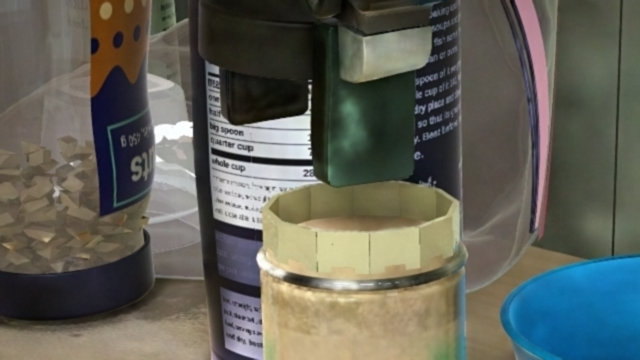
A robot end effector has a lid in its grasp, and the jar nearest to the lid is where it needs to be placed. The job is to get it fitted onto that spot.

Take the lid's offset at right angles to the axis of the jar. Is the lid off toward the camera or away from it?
away

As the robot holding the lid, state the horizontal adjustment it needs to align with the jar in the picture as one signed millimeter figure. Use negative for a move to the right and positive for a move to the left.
-11 mm

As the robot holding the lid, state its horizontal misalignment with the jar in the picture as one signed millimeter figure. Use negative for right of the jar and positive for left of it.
+11 mm

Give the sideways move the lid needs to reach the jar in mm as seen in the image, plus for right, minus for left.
+11 mm

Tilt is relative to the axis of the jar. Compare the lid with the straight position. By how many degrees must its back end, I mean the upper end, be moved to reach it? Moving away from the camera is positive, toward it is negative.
+3.5°

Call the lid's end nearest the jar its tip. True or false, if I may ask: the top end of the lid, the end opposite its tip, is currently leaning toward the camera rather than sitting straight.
True

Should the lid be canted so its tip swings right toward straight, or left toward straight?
Right

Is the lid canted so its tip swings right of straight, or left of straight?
Left

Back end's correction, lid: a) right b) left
b
